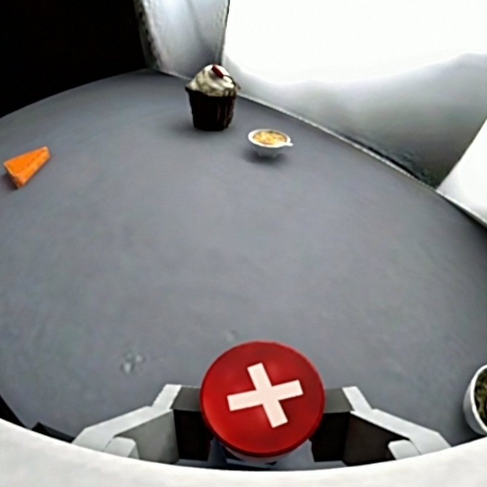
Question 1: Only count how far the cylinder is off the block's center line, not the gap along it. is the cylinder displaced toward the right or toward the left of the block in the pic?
toward the right
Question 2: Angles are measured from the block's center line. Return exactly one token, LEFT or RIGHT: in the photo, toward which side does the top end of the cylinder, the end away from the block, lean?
LEFT
